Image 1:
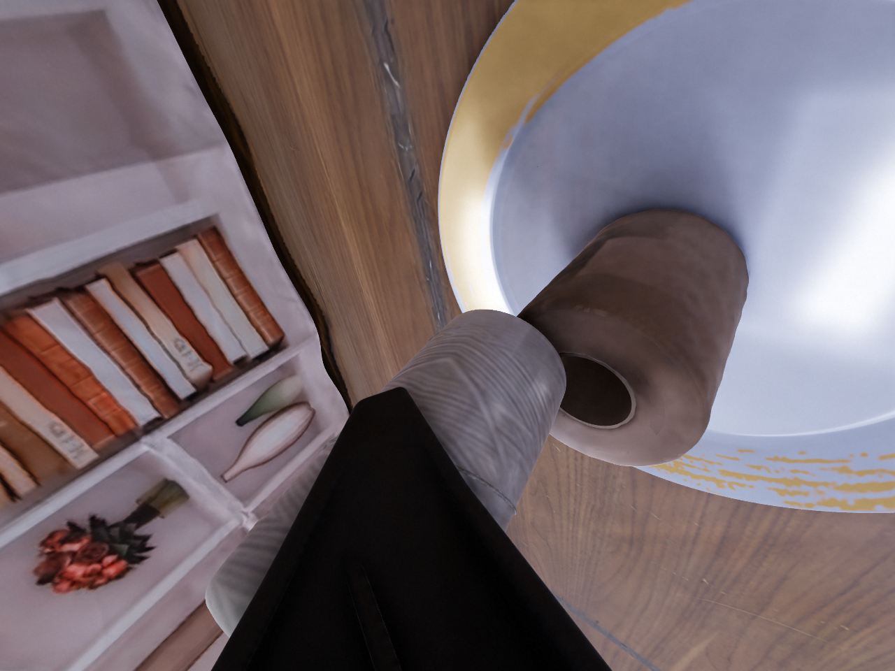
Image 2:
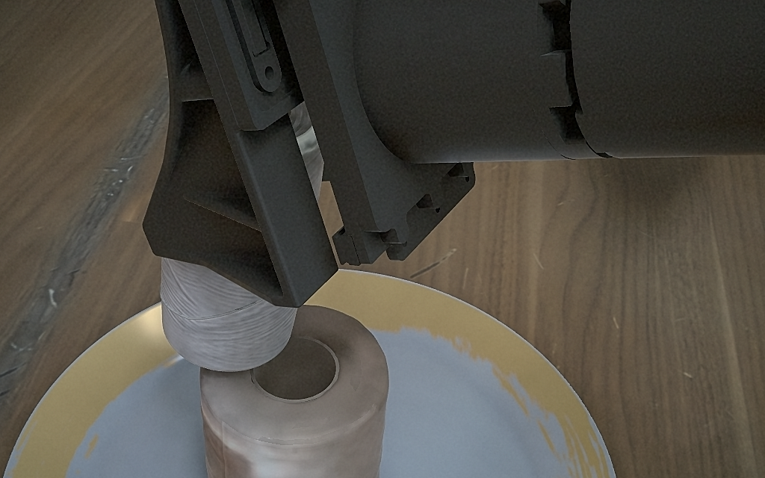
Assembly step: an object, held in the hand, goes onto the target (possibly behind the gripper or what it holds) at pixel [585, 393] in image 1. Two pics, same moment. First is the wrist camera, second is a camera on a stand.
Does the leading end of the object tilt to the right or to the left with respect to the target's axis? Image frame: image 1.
Left
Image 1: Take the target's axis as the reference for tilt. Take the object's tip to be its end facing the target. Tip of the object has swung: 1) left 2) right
1
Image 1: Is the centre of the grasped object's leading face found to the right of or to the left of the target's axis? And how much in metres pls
0.0296 m left
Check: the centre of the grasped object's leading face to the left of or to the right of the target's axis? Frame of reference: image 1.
Left
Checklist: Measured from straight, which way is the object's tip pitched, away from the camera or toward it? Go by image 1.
The tip is pitched 3° away from the camera.
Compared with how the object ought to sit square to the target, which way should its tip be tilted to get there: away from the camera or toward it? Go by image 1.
Toward it
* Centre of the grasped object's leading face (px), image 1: [503, 361]
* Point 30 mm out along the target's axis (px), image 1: [545, 456]
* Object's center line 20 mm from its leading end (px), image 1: [478, 397]
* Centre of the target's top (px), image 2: [296, 366]
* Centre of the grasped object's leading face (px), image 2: [227, 326]
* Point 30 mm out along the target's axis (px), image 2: [296, 309]
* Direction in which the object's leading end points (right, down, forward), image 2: [-0.18, 0.74, 0.64]
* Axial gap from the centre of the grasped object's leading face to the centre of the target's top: 0.0065 m
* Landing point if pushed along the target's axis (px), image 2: [228, 338]
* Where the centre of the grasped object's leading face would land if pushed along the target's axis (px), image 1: [512, 351]
